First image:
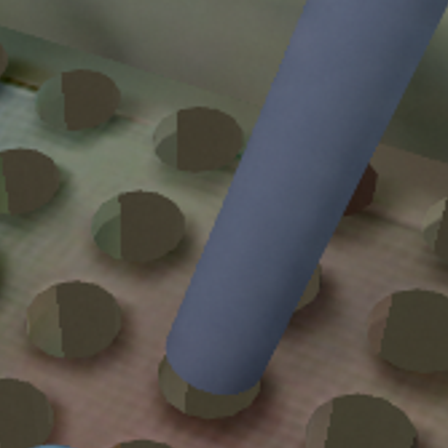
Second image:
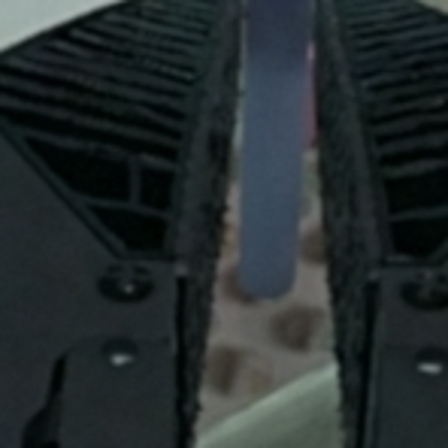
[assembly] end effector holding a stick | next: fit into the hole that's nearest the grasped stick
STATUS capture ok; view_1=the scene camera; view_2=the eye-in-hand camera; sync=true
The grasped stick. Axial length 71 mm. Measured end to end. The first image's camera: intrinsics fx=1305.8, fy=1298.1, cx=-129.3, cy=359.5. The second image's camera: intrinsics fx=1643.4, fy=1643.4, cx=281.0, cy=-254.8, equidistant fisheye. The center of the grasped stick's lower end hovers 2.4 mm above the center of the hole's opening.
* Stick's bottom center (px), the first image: [214, 356]
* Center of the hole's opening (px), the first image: [209, 375]
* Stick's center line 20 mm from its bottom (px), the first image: [292, 185]
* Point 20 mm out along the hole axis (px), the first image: [216, 230]
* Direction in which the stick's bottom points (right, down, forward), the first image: [-0.09, 0.64, 0.76]
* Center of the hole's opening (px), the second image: [265, 284]
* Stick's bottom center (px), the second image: [266, 274]
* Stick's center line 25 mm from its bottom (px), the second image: [271, 184]
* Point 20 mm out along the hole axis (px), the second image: [267, 183]
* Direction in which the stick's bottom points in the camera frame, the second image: [-0.03, 0.74, 0.67]
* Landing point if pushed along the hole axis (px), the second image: [266, 286]
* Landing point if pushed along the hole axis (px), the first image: [213, 371]
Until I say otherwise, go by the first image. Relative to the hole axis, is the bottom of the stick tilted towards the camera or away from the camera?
Towards
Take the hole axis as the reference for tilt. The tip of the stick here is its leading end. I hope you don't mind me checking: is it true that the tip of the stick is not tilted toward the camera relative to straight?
No
